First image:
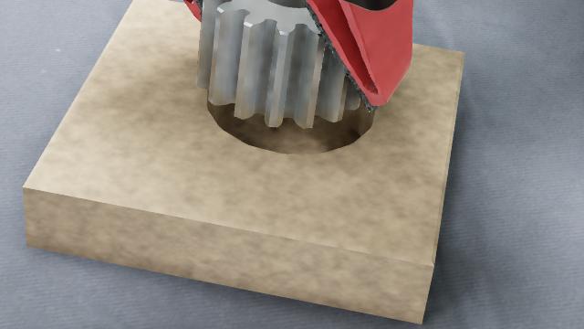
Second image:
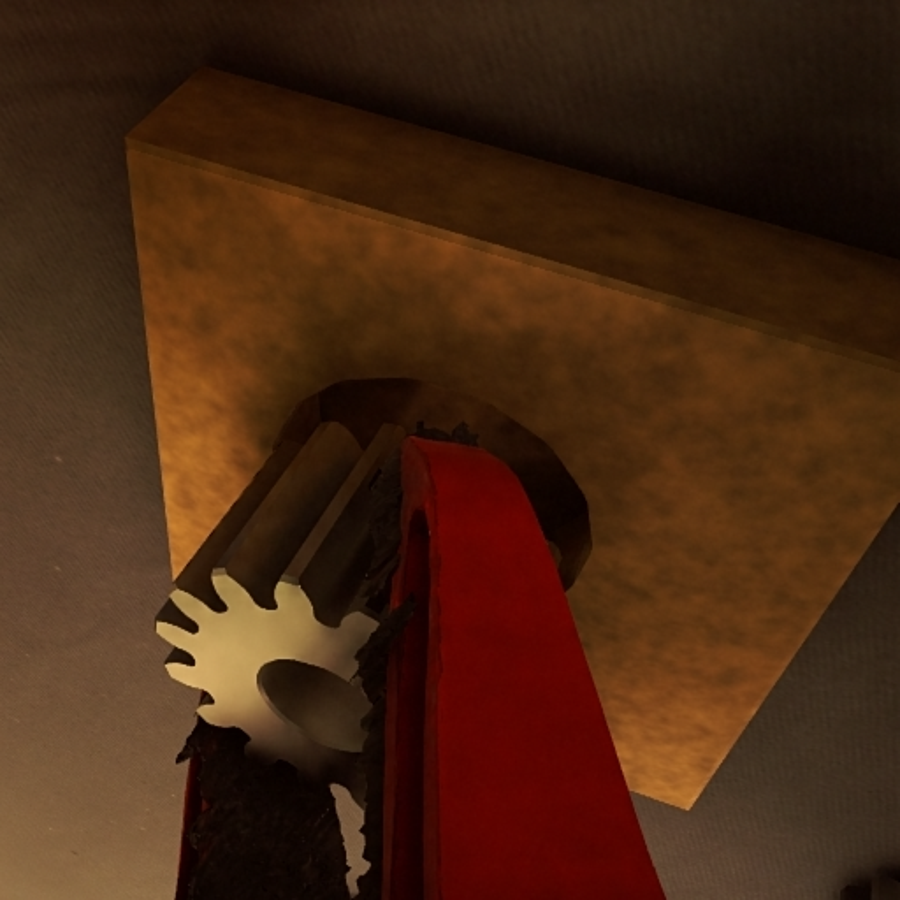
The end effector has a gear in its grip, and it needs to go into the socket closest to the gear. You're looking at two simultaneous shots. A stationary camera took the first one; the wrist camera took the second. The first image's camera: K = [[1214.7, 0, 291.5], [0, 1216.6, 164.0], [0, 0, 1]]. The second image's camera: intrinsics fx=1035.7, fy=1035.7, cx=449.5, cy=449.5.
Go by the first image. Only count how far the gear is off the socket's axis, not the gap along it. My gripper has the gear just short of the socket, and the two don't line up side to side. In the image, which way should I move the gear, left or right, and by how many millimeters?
Right, 3 mm
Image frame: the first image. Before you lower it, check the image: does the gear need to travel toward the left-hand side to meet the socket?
No
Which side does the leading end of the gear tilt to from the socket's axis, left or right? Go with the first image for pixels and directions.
left
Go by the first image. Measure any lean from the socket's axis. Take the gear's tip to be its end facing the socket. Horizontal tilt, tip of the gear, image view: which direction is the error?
Left
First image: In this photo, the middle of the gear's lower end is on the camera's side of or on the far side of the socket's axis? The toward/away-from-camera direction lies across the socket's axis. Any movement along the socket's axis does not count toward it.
far side
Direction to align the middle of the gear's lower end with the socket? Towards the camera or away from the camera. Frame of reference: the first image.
towards
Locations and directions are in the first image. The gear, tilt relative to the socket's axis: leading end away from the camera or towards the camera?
towards
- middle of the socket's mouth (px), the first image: (291, 102)
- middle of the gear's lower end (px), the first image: (279, 83)
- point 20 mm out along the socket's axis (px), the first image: (298, 34)
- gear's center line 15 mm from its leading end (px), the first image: (286, 30)
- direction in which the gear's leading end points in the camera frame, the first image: [-0.12, 0.82, 0.55]
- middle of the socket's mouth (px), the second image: (427, 508)
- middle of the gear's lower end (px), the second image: (409, 548)
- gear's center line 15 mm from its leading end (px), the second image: (358, 637)
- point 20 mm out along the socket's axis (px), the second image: (373, 631)
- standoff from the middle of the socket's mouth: 4 mm
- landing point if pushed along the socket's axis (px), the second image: (419, 523)
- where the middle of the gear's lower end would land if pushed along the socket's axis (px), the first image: (278, 98)
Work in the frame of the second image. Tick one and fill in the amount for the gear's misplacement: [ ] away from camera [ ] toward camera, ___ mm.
Away from camera, 4 mm
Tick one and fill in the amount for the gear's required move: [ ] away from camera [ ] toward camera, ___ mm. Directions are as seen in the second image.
Toward camera, 4 mm
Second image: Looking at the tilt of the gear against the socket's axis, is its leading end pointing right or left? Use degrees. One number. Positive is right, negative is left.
5
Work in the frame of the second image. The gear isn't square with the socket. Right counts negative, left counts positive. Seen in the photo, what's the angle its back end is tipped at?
5°
